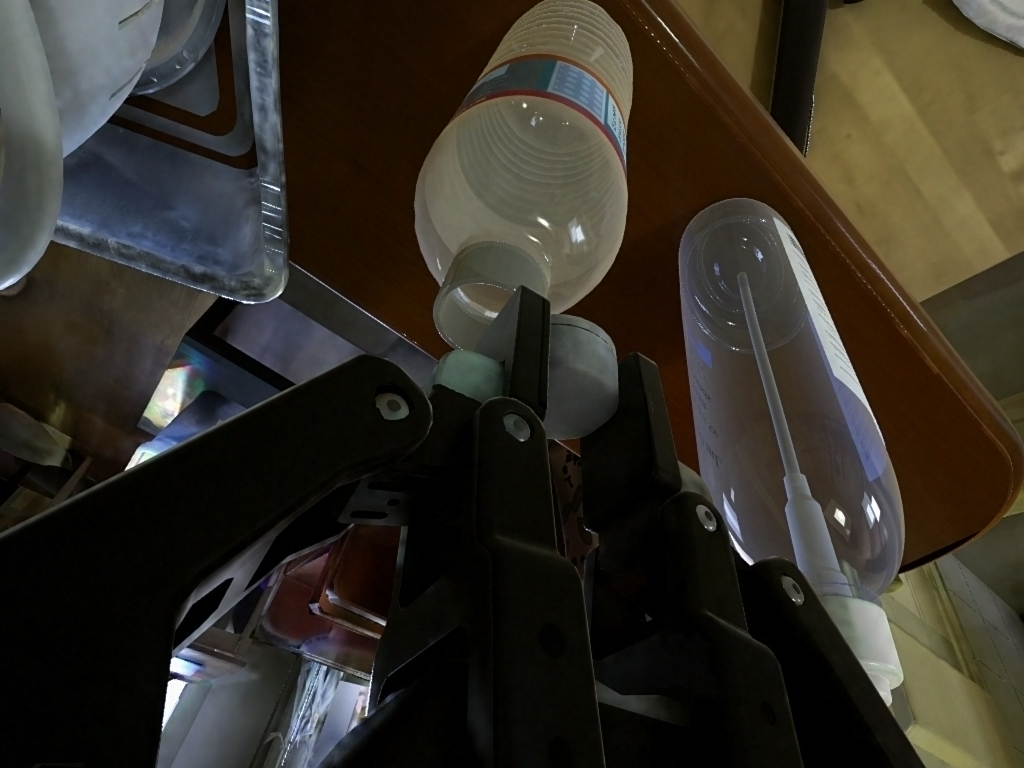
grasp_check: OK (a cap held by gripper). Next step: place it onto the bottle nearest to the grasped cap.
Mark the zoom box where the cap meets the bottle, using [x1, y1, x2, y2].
[370, 120, 820, 570]
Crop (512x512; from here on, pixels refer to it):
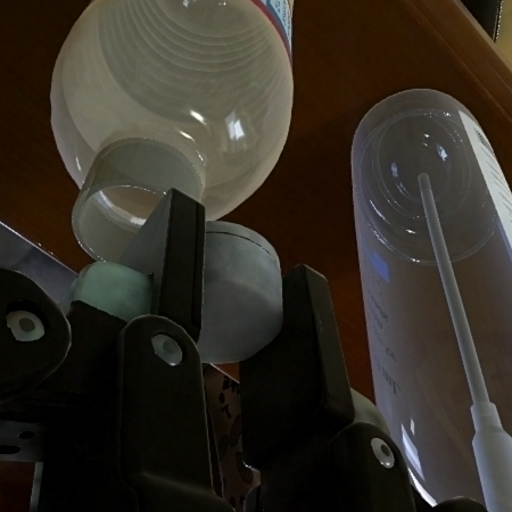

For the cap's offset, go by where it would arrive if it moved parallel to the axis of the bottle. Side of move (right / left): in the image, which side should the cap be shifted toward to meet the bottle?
Left

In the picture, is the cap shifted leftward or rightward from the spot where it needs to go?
It's shifted rightward.

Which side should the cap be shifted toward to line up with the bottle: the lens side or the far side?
the lens side

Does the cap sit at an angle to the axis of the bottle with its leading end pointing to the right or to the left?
Left

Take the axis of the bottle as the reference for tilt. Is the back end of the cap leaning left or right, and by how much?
Right, 4.0°

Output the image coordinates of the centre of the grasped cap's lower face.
(215, 269)

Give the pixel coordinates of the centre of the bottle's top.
(131, 231)

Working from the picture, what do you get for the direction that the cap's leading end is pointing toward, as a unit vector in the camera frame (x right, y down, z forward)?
[0.09, -0.72, 0.69]

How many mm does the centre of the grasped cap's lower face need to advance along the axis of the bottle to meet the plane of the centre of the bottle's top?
3.2 mm

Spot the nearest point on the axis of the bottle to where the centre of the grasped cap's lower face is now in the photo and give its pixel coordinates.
(128, 241)

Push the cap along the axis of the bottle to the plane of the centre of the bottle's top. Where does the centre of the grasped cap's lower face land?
(216, 259)
